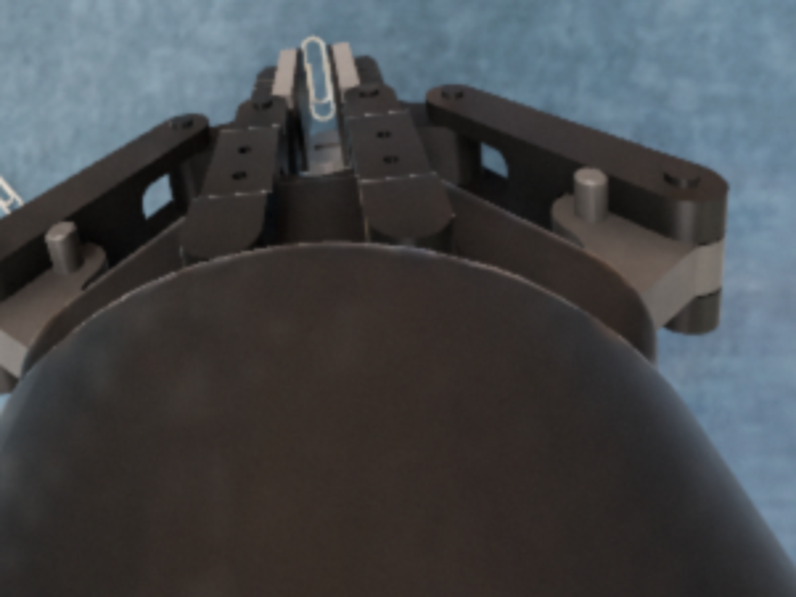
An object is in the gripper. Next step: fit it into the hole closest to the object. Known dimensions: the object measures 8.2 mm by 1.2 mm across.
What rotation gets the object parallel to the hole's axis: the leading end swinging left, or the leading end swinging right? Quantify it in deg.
Right, 2°
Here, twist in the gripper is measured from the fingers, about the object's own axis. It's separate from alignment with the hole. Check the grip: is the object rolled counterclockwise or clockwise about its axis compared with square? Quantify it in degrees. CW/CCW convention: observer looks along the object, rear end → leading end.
Can't tell exactly from this view: probably between 30° clockwise and 13° counterclockwise. I'd look again from closer, or from another side.
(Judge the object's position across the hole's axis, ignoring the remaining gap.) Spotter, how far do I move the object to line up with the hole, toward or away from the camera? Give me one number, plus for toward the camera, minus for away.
+2.3 mm
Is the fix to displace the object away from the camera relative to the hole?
No
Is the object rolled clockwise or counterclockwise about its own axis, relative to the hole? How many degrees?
Can't tell exactly from this view: probably between 10° clockwise and 32° counterclockwise. A closer look or another angle would help.
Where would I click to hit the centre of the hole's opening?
[328, 145]
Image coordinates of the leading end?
[324, 120]
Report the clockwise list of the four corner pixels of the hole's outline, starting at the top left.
[313, 145], [343, 141], [343, 145], [314, 150]
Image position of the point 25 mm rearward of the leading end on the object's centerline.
[314, 47]
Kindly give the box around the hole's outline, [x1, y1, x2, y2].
[313, 141, 343, 150]
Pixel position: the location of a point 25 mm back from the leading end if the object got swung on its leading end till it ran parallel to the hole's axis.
[312, 49]
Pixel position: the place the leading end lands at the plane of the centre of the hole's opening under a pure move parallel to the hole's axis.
[328, 141]
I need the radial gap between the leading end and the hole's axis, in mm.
2.3 mm
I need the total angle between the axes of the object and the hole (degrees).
4°
